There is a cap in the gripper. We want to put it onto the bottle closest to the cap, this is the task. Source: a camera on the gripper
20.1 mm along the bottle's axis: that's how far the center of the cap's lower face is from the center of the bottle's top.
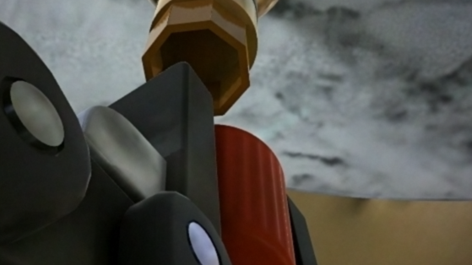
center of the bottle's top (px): (196, 72)
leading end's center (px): (209, 192)
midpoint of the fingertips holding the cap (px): (193, 173)
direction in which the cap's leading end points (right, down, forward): [-0.05, -0.46, 0.89]
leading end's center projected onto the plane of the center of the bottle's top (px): (213, 127)

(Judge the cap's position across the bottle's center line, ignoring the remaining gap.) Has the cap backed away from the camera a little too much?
Yes

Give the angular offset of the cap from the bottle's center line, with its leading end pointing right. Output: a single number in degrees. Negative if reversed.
-4

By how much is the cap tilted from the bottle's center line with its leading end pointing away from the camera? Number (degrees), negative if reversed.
2

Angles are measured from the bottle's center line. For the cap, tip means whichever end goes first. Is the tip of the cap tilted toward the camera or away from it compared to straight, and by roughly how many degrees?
Away from the camera, 2°
